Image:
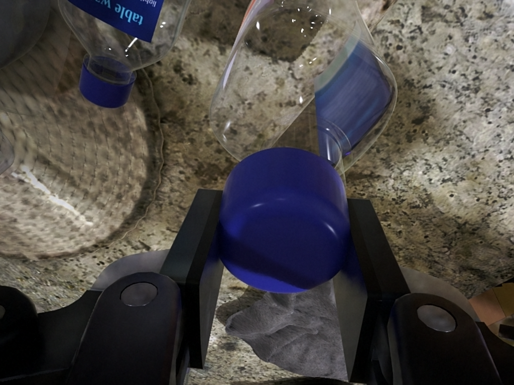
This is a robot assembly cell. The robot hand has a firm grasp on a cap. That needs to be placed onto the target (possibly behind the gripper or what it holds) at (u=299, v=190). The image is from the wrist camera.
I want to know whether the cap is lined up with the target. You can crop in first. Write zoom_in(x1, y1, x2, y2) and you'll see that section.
zoom_in(160, 60, 400, 300)
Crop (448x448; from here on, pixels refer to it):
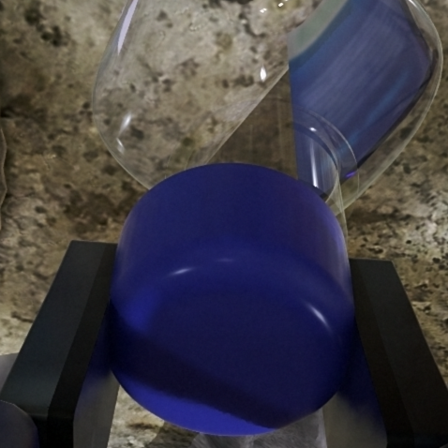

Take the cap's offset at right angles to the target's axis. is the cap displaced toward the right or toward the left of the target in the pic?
toward the left

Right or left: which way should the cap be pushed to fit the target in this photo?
It should be pushed to the right.

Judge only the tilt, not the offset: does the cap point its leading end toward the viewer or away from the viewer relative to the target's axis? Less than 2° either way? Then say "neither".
Away

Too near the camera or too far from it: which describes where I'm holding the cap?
Too near the camera.

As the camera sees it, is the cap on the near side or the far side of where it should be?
the near side
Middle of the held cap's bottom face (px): (230, 260)
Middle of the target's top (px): (260, 243)
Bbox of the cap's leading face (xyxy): [118, 161, 345, 342]
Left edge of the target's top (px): (175, 242)
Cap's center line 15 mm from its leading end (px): (227, 335)
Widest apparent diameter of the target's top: 171 px
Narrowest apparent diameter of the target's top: 131 px
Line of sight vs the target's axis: 39°
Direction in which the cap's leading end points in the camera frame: [0.08, -0.59, 0.81]
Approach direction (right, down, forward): [0.08, -0.64, 0.76]
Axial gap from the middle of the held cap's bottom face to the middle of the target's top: 0.78 cm
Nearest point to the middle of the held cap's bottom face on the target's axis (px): (261, 278)
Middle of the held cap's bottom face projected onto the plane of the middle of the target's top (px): (232, 226)
